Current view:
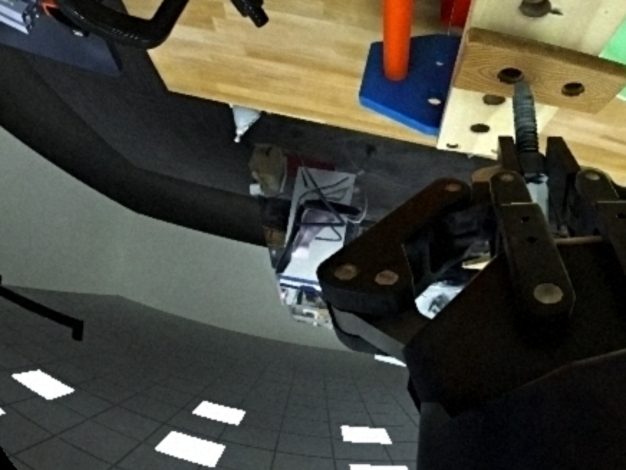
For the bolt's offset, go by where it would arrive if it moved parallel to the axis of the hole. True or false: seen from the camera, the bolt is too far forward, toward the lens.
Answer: False
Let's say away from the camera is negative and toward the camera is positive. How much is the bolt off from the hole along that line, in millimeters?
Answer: -5.4 mm
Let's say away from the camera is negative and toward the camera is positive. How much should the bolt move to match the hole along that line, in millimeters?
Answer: +5.4 mm
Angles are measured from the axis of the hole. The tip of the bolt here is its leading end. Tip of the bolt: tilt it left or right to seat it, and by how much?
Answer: Right by 3°
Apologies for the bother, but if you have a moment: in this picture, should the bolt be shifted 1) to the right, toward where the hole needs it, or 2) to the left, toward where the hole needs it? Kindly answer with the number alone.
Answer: 2
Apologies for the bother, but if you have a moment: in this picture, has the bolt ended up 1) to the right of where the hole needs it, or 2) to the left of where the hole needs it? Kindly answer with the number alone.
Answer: 1
